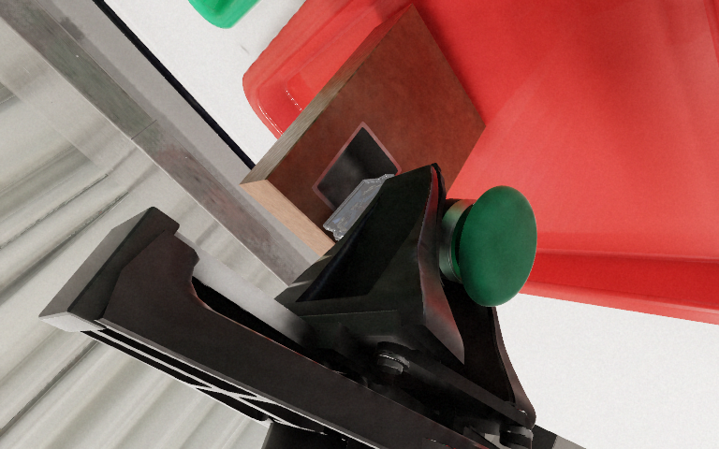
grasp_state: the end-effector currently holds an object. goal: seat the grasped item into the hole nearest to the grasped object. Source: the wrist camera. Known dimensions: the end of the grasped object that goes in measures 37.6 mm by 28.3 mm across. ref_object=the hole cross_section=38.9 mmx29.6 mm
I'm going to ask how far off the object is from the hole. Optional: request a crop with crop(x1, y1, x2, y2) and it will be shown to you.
crop(250, 70, 550, 370)
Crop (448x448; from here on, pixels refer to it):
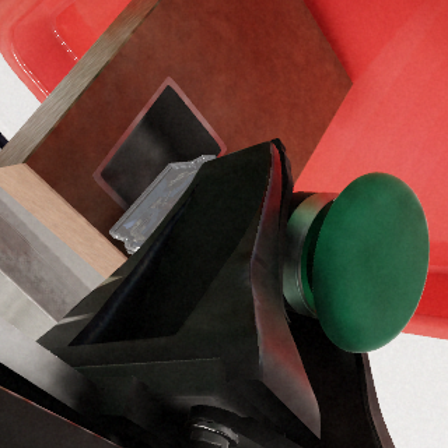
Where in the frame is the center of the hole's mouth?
(165, 161)
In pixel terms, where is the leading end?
(164, 229)
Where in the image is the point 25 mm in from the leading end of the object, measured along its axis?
(220, 237)
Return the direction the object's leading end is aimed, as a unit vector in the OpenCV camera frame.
[-0.60, -0.10, 0.79]
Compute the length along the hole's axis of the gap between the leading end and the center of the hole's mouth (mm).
1.6
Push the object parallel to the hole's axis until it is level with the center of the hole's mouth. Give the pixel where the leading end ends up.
(161, 228)
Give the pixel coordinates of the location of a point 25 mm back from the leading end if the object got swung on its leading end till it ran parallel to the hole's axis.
(219, 231)
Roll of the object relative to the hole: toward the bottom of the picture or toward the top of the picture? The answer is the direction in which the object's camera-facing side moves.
up
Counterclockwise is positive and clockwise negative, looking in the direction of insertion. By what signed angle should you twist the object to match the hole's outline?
+5°
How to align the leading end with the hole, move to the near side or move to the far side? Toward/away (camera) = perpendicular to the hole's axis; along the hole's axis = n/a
far side
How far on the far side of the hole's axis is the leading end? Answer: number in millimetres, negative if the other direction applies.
-2.8
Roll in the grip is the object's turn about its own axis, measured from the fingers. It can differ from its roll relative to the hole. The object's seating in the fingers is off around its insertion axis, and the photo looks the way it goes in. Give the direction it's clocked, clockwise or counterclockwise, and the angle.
clockwise, 7°
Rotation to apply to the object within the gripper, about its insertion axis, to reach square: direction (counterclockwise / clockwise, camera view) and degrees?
counterclockwise, 7°
